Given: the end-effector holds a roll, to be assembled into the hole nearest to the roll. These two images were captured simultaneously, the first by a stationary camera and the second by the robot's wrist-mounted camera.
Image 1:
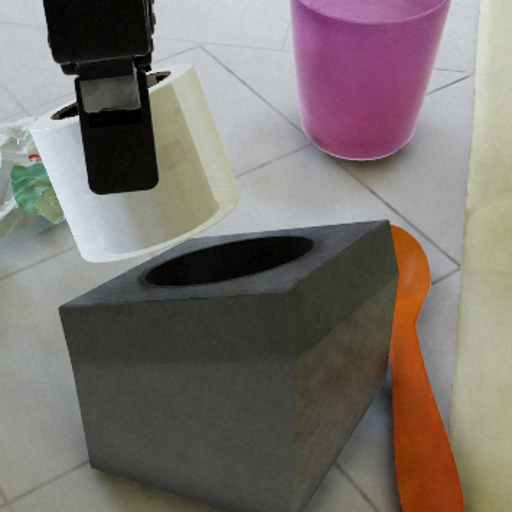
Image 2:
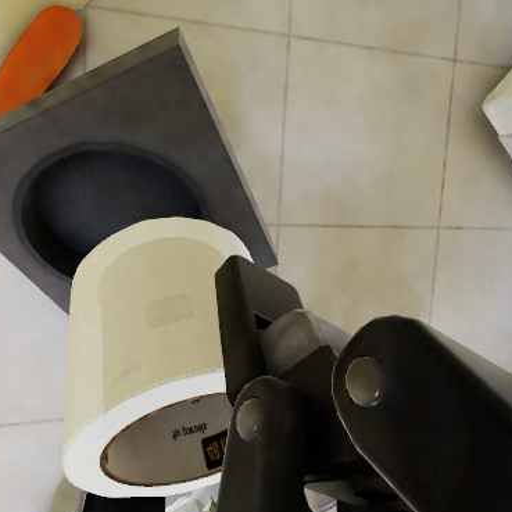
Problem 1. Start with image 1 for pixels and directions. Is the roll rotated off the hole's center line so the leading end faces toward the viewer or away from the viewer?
Away
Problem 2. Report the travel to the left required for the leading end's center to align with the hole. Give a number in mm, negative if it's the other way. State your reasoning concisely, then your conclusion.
Leading end at [161, 225], hole at [229, 259]
Gap along the axis ≈ 16.6 mm
Pushed straight in, it lands at [171, 271]
Its miss has a component of 58.9 px to the left
Scale that way ≈ 2.89 px/mm
Offset = 58.9 / 2.89 = 20.4 mm
Final answer: -20.4
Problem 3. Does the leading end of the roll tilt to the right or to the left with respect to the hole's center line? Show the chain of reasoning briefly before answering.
Leading end at [161, 225]
10 mm back along its center line: [151, 199]
If it were straight, that would be at [155, 197]
The difference has a component of 4.3 px to the left
At about 2.93 px/mm, that's 4.3 / 2.93 = 1.5 mm
Its back end leans asin(1.5 / 10) = 9° that way, so its leading end points to the right
Final answer: Right
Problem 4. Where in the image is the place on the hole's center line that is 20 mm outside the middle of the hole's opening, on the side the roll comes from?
[217, 203]
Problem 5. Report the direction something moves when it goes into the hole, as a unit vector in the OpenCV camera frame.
[0.21, 0.96, 0.17]
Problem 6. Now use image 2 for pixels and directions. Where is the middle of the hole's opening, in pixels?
[115, 229]
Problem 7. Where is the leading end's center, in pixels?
[166, 288]
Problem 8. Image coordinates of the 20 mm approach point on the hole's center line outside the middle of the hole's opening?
[106, 272]
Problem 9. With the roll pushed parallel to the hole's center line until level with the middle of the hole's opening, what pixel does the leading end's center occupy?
[167, 253]
